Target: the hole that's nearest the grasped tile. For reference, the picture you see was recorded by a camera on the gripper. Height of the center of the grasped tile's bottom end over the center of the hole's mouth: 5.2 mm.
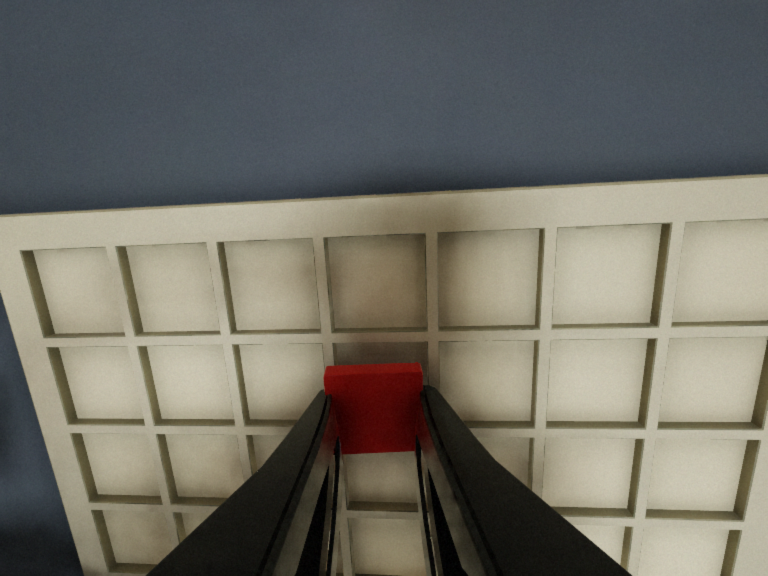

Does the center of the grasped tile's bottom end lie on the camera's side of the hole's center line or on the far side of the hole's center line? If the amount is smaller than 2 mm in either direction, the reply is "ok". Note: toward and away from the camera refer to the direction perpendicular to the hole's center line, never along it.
Far side
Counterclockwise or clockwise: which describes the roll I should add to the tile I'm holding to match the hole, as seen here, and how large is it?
Counterclockwise, 2°.
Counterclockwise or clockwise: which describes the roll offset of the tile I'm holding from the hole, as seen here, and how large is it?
Clockwise, 2°.
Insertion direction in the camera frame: [0.08, -0.22, 0.97]
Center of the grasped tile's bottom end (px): (374, 403)
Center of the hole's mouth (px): (381, 386)
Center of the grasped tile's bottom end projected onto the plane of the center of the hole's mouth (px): (376, 393)
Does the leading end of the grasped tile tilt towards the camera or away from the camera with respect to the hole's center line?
Towards
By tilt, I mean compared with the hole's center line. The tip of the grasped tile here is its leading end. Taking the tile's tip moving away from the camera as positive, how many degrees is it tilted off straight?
-4°
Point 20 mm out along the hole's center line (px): (374, 428)
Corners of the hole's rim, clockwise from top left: (333, 343), (427, 342), (429, 427), (339, 426)
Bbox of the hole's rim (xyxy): [333, 342, 429, 427]
